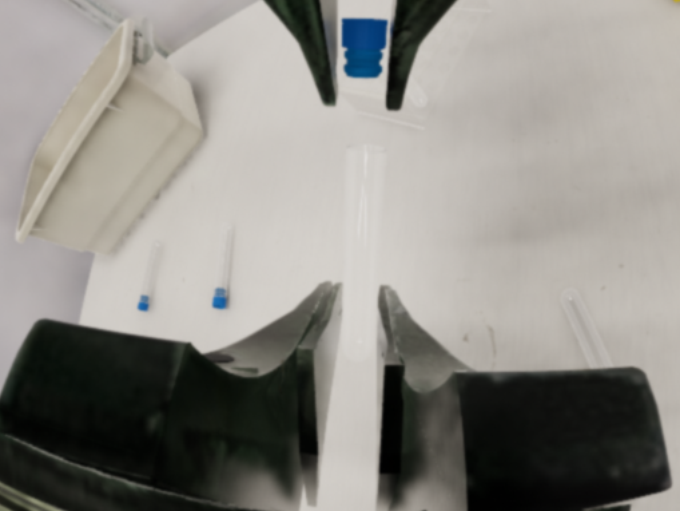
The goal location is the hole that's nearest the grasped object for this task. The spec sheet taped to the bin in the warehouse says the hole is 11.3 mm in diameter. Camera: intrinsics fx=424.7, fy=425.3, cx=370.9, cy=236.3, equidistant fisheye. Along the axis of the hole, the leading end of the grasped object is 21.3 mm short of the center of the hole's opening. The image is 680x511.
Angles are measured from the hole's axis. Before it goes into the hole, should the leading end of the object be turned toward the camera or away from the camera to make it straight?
toward
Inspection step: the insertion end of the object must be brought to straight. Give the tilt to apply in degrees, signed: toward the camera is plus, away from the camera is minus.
7.6°
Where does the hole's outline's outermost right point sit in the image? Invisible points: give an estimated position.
(385,149)
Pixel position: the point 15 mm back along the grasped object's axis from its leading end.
(364,24)
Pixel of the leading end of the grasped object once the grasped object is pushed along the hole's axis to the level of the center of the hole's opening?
(359,147)
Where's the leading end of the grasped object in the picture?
(362,75)
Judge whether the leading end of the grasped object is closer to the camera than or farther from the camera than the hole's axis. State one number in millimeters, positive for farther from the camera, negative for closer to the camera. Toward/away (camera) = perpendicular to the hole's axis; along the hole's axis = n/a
0
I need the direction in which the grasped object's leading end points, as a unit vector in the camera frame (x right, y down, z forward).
[-0.04, 0.87, 0.50]
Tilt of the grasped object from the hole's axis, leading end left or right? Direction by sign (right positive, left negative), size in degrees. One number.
0.4
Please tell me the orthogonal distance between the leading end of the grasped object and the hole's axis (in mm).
2 mm
